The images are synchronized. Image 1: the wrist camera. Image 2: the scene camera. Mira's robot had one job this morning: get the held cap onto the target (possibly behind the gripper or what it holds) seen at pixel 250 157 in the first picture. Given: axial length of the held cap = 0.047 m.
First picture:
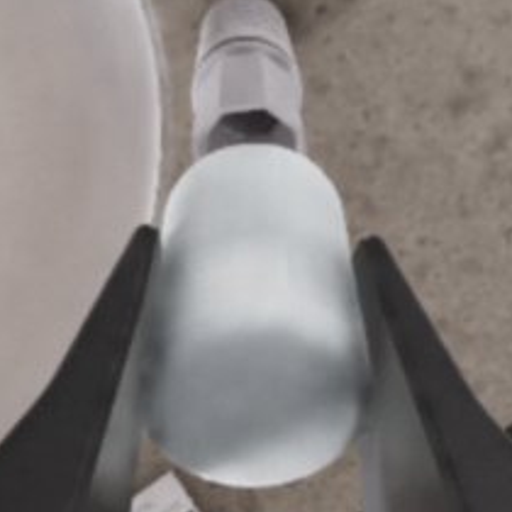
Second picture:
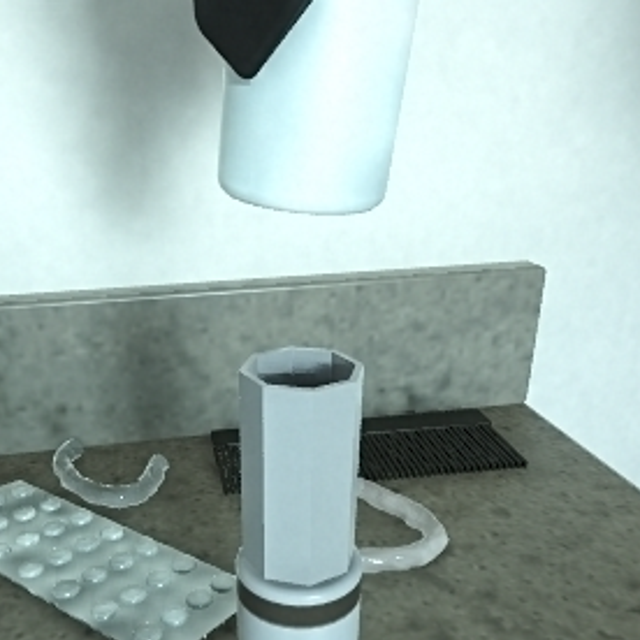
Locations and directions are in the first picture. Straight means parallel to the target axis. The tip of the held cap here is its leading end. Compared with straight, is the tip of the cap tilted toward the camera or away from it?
The tip is tilted 7° toward the camera.
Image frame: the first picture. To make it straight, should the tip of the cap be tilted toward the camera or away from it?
The tip should be tilted 7° away from the camera.
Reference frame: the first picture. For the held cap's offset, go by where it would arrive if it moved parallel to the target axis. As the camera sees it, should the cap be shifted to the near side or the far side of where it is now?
the far side
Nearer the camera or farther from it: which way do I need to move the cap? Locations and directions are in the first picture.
Farther from it.
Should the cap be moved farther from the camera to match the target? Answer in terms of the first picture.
Yes
